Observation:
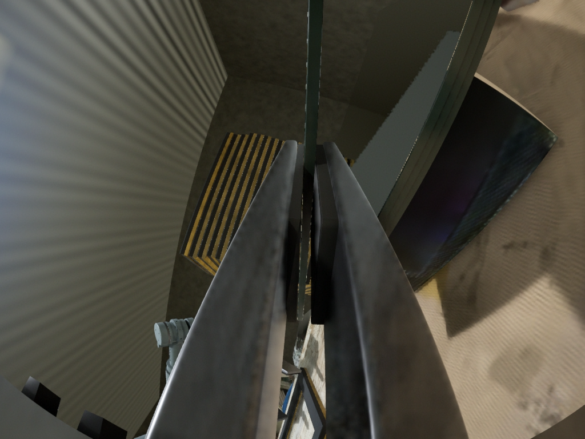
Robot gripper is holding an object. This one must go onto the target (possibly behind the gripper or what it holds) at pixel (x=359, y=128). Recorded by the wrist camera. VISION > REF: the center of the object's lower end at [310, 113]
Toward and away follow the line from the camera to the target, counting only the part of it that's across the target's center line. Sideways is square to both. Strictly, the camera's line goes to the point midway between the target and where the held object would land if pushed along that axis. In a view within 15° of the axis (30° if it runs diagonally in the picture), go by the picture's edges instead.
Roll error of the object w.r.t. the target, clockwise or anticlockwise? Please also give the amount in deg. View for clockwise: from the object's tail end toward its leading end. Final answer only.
Clockwise, 4.4°
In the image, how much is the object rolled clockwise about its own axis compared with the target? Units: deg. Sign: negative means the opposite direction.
4.4
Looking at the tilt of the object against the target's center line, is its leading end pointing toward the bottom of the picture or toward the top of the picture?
Up
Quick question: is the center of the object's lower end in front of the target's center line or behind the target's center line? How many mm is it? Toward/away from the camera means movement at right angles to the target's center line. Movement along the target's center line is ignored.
Unclear from this view: somewhere between 18 mm in front and 5 mm in front. I'd look again from closer, or from another side.
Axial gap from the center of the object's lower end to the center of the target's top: 30 mm
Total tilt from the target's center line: 13.1°
